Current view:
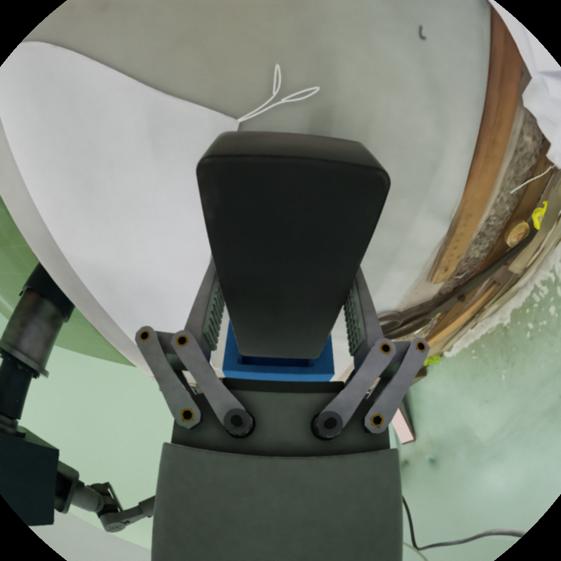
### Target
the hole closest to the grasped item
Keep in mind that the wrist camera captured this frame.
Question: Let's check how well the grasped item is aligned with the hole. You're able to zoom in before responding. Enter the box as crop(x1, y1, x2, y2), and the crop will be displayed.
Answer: crop(150, 60, 500, 410)
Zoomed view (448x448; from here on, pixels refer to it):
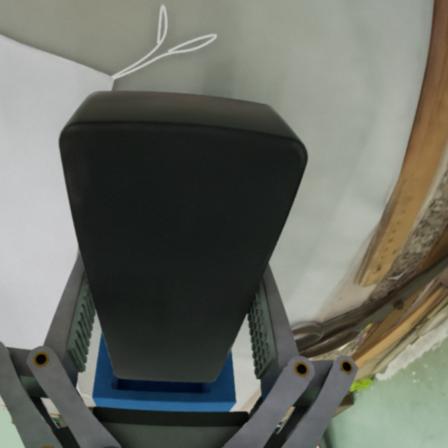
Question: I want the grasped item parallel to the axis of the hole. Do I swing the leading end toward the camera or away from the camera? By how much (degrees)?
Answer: 2 degrees toward
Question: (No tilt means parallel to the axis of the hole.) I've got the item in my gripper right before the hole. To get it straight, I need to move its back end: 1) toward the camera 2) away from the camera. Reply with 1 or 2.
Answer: 2
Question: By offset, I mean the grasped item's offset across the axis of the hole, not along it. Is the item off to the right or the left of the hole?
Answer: It's off to the right.
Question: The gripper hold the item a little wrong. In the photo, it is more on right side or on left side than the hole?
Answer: Right side
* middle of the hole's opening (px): [161, 371]
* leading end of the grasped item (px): [166, 362]
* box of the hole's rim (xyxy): [110, 348, 210, 393]
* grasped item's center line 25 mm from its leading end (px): [167, 347]
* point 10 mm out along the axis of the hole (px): [161, 365]
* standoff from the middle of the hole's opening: 16.7 mm
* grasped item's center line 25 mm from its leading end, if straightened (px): [167, 346]
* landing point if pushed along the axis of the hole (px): [165, 371]
